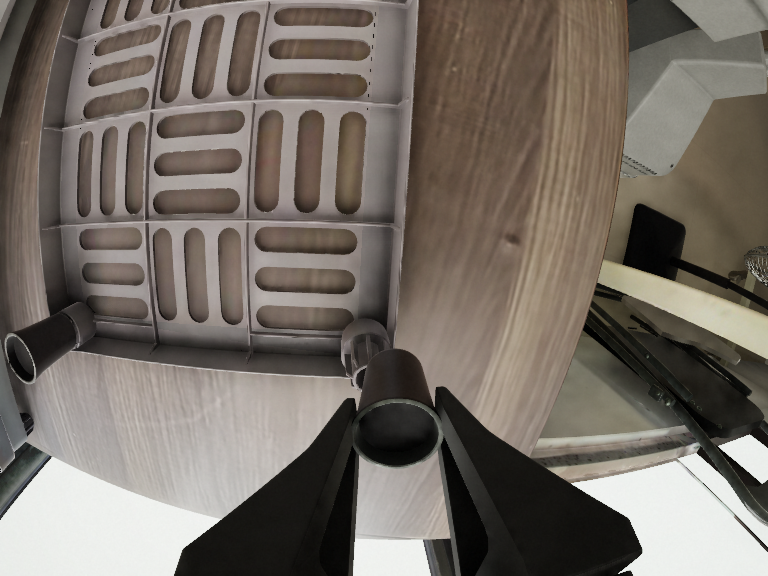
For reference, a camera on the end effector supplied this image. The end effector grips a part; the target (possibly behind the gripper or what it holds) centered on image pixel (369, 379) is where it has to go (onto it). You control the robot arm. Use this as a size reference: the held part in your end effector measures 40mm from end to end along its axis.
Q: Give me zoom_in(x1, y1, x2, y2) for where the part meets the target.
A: zoom_in(310, 300, 460, 450)
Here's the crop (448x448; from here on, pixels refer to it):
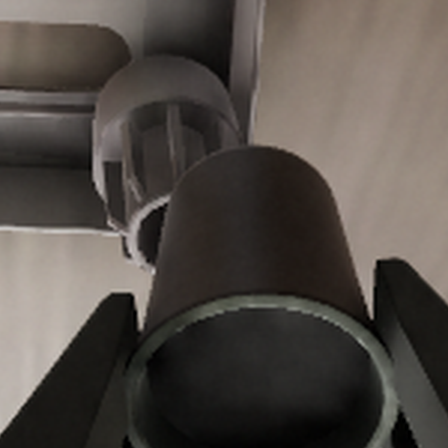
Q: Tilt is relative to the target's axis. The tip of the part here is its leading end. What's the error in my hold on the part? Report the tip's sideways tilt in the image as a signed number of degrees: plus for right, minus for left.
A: 6°
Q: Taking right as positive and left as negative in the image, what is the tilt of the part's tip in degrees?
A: 6°
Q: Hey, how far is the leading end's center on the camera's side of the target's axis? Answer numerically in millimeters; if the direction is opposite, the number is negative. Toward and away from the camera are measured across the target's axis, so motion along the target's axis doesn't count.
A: 3.1
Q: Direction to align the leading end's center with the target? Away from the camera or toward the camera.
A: Away
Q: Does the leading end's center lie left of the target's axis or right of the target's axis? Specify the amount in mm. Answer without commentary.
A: 10.2 mm right
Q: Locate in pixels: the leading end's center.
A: x=251, y=217
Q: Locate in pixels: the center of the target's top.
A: x=177, y=237
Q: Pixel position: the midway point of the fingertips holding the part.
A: x=255, y=318
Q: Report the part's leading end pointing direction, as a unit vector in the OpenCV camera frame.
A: [0.00, -0.26, 0.97]
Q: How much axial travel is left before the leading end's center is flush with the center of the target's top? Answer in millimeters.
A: 3.9 mm
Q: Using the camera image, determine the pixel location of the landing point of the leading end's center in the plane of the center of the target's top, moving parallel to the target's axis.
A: x=247, y=203
